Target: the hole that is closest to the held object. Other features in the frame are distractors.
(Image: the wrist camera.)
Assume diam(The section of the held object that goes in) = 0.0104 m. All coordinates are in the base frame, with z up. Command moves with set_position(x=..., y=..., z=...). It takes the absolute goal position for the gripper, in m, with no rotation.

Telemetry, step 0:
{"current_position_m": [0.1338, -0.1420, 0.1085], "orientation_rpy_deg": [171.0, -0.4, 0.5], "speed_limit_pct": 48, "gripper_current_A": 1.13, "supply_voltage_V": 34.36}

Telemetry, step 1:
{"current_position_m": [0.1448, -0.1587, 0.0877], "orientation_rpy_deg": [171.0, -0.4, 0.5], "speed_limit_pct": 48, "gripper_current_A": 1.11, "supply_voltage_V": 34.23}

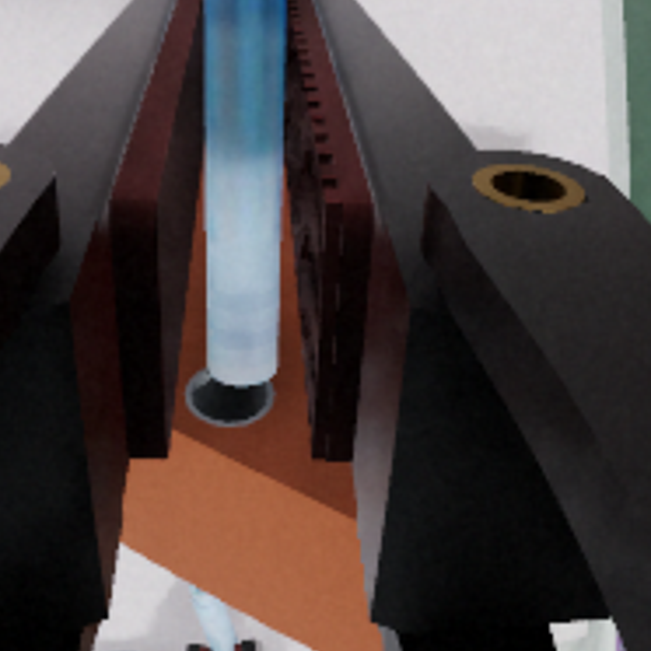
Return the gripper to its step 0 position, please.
set_position(x=0.1338, y=-0.1420, z=0.1085)
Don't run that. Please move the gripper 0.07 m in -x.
set_position(x=0.0748, y=-0.1587, z=0.0877)
